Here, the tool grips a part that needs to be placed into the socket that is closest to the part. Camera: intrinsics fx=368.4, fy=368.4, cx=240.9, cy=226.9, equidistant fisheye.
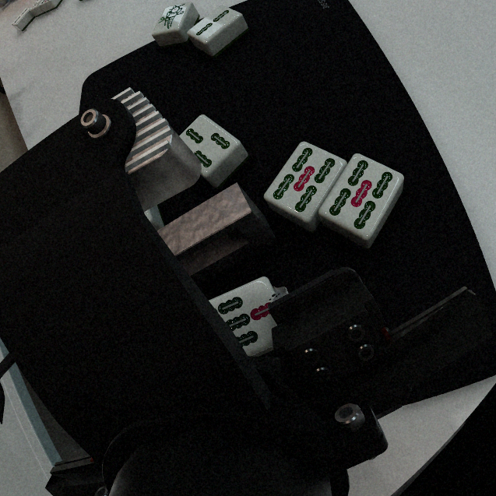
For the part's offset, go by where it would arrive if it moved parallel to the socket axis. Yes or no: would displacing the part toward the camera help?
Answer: No
